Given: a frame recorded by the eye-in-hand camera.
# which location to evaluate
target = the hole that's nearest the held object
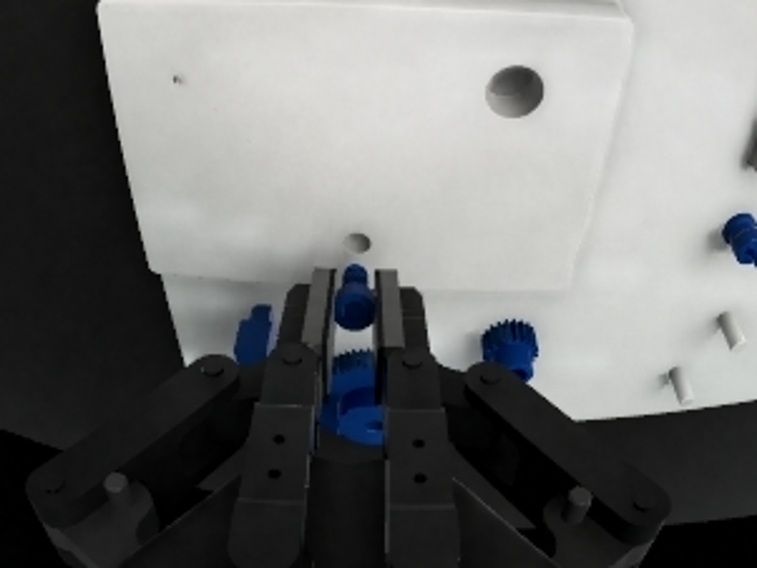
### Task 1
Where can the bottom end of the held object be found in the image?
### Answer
(355, 275)
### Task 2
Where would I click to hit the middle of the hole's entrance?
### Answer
(356, 243)
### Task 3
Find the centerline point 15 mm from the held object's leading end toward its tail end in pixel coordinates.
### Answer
(355, 294)
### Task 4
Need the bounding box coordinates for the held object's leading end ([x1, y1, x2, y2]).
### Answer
[343, 263, 368, 286]
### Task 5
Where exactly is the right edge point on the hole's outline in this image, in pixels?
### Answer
(370, 244)
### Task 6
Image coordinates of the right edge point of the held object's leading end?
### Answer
(368, 276)
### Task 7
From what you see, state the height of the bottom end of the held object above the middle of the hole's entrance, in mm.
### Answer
6.1
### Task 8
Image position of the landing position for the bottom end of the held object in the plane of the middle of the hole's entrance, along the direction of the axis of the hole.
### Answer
(356, 262)
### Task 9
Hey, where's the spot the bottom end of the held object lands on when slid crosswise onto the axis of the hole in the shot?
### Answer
(356, 256)
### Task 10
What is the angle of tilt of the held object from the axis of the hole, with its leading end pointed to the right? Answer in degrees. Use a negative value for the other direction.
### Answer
-1
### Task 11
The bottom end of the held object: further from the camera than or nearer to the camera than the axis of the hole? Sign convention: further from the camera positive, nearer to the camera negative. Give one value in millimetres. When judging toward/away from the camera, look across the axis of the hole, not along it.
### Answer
+8.7
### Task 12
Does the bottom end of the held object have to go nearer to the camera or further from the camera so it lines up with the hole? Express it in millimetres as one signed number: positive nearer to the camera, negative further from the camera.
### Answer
+8.7
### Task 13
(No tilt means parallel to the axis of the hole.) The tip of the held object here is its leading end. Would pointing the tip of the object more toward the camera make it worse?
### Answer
No
